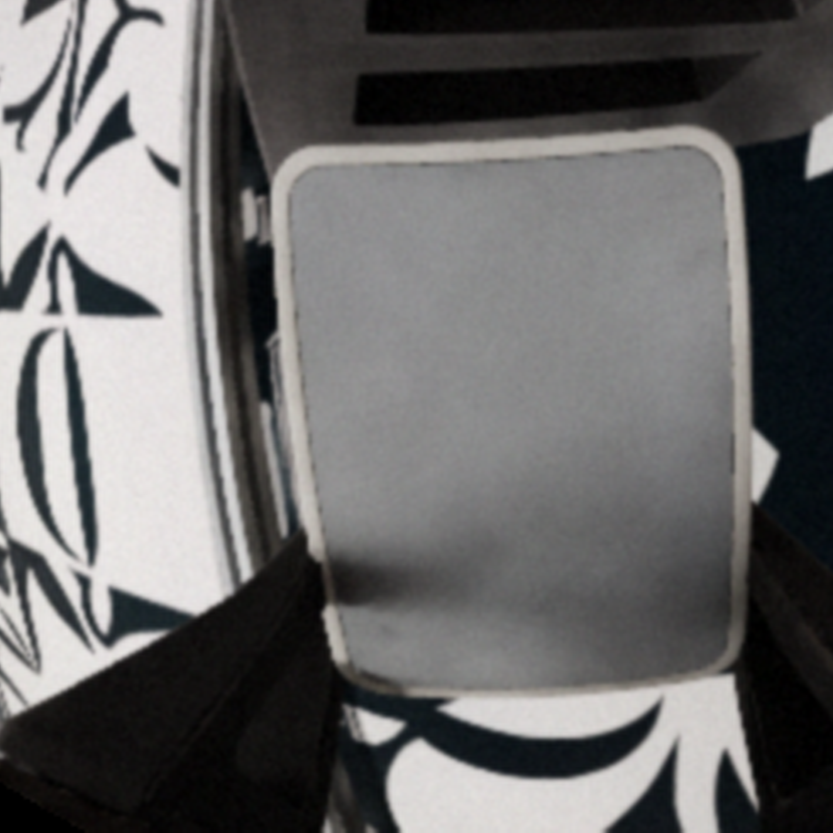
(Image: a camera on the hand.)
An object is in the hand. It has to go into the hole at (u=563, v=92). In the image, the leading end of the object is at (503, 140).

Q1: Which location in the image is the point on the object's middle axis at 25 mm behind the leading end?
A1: (512, 296)

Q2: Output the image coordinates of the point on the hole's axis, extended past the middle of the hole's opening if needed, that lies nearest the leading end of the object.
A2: (573, 138)

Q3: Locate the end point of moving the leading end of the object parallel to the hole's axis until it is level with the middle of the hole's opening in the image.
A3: (495, 92)

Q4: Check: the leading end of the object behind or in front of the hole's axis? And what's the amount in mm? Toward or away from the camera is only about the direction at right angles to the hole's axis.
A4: 6.1 mm in front

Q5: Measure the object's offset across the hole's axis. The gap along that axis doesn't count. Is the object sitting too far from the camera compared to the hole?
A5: No

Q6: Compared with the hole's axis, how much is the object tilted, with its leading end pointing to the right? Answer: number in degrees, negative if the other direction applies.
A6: 7

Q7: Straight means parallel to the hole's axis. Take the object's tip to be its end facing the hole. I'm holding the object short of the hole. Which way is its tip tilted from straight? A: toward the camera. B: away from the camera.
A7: A

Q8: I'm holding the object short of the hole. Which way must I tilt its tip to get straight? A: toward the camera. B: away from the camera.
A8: B

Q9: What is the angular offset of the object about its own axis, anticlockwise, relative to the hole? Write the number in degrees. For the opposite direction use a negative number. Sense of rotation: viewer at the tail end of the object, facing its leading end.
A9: 18
